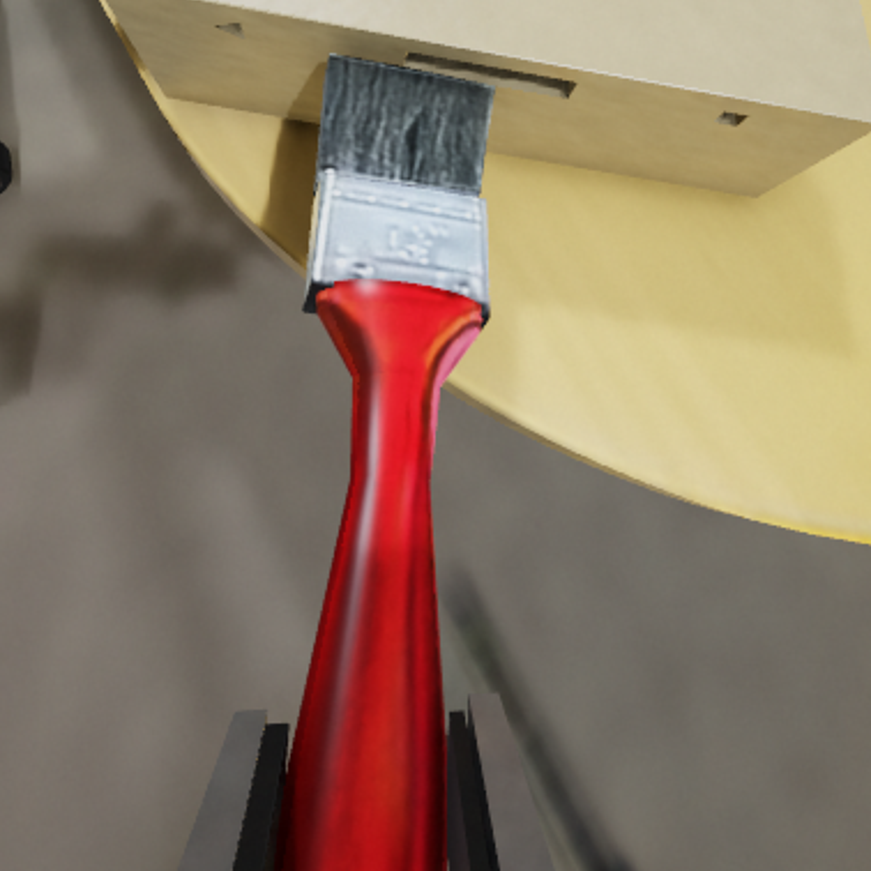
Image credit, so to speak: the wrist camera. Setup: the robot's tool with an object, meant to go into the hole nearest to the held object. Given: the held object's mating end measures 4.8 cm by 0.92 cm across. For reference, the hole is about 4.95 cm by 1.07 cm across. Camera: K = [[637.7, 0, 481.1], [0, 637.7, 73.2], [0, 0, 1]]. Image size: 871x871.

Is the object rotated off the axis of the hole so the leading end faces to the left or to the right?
Left
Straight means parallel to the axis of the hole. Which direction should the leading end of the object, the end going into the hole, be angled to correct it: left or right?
right
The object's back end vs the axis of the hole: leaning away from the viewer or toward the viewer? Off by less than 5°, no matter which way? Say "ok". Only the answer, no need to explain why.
Toward
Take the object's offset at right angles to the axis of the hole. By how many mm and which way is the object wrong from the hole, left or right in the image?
21.9 mm left
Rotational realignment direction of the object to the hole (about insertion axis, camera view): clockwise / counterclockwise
counterclockwise
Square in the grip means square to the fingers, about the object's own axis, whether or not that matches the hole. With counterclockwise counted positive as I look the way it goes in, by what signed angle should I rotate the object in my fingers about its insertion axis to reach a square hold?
9°
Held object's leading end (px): (411, 80)
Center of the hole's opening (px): (489, 75)
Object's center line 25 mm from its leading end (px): (408, 144)
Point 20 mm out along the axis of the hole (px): (481, 139)
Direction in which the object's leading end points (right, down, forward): [-0.05, -0.65, 0.76]
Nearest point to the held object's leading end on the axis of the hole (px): (488, 89)
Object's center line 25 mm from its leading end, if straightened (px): (395, 161)
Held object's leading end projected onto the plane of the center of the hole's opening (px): (414, 67)
